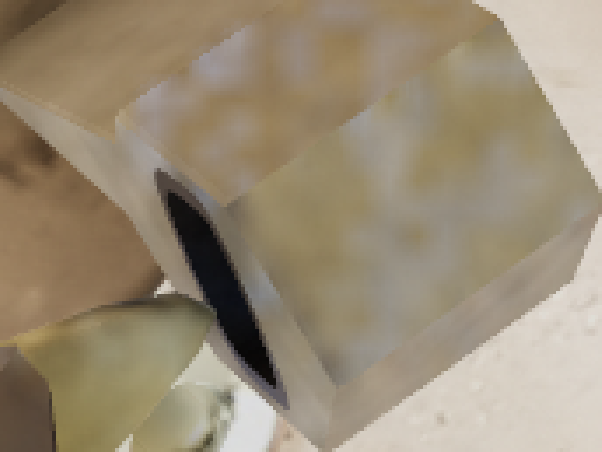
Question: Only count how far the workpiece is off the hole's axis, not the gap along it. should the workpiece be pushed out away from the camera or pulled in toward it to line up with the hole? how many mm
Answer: pushed out away from the camera, 2 mm

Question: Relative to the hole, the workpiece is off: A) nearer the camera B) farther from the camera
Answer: A
